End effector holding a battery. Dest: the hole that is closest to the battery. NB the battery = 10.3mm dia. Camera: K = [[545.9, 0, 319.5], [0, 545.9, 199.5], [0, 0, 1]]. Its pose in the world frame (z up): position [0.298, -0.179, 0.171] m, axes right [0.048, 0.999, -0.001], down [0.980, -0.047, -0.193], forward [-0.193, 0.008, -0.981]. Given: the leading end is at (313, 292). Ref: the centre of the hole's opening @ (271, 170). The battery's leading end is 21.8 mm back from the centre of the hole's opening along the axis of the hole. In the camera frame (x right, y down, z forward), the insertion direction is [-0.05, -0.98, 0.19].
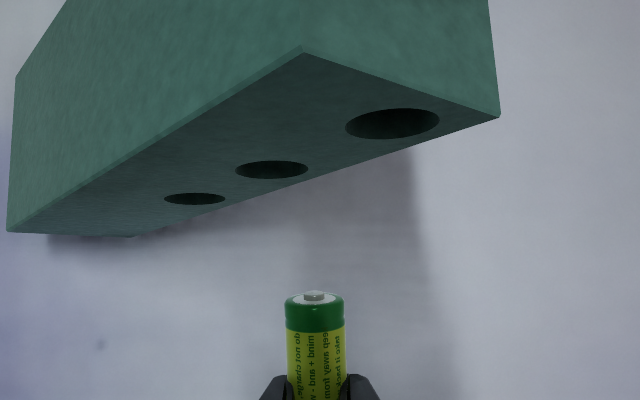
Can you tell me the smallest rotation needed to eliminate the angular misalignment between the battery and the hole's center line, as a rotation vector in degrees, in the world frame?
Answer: [0, -15, 1]
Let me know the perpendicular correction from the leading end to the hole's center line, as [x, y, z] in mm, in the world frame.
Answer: [0.0, -6.5, -0.1]
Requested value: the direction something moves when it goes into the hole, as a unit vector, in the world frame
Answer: [-1.00, 0.00, 0.00]
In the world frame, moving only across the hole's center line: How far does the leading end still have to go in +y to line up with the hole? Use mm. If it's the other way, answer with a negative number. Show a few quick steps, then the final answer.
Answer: Move right ≈ -6.5 mm, along [0.00, 1.00, -0.05]
Move away from the camera ≈ 0.4 mm, along [0.00, -0.05, -1.00]
y: -6.5 × 1.0 + 0.4 × -0.05 = -6.5 mm
=> -6.5
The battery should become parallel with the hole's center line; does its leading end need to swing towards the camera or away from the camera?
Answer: Away
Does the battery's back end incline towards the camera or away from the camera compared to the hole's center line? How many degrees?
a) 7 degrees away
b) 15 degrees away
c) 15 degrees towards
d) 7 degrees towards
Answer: b
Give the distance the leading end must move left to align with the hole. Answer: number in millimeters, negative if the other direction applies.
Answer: 6.5
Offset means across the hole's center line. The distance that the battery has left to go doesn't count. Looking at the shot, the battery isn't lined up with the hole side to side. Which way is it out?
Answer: Right
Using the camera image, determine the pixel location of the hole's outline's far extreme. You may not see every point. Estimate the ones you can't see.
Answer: (273, 178)
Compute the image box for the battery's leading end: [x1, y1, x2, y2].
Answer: [283, 285, 343, 300]
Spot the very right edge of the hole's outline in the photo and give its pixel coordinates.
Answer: (308, 169)
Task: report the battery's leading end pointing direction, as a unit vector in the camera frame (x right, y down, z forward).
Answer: [-0.03, -1.00, -0.07]
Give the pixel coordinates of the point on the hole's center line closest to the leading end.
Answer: (275, 294)
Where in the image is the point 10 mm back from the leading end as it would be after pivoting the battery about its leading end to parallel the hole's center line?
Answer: (316, 353)
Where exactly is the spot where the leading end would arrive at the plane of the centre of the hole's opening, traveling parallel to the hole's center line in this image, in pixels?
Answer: (308, 168)
